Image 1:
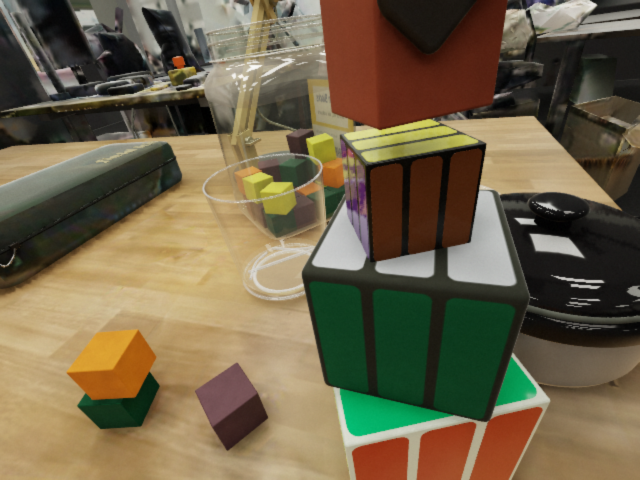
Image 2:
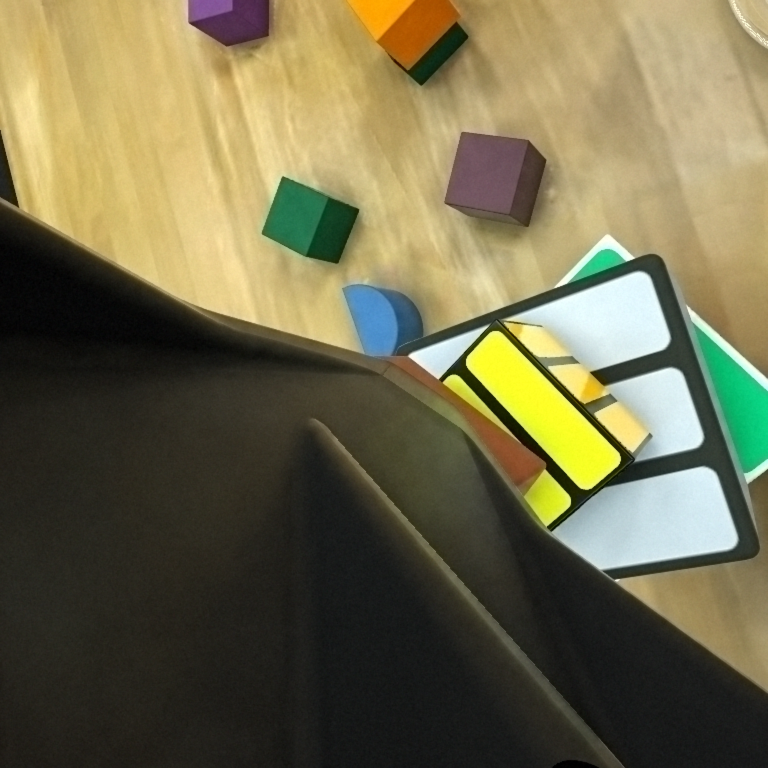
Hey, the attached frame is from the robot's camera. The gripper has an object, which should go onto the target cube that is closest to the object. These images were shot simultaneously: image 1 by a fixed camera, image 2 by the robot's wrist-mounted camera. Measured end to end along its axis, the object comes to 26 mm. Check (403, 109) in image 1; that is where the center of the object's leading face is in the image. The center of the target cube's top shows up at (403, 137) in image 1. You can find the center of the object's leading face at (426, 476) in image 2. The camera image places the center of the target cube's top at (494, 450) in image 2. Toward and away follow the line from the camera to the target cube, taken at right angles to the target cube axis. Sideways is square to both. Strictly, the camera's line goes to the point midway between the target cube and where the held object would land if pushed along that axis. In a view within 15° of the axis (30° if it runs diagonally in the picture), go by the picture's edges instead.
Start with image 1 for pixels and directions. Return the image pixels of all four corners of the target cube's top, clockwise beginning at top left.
(339, 133), (431, 117), (488, 142), (365, 164)
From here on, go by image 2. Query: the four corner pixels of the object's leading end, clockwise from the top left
(407, 354), (549, 463), (445, 599), (322, 486)
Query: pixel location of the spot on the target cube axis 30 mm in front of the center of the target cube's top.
(411, 487)
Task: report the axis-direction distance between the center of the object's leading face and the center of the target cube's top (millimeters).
8.6 mm
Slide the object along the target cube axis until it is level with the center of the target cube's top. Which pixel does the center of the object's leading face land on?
(448, 466)
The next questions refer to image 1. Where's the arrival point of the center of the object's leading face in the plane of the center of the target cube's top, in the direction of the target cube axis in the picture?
(402, 147)
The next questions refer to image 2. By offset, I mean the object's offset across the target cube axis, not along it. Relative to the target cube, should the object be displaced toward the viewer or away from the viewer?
Toward the viewer
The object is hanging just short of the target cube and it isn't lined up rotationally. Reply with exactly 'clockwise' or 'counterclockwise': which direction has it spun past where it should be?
counterclockwise
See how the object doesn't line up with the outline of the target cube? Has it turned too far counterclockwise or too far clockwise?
counterclockwise
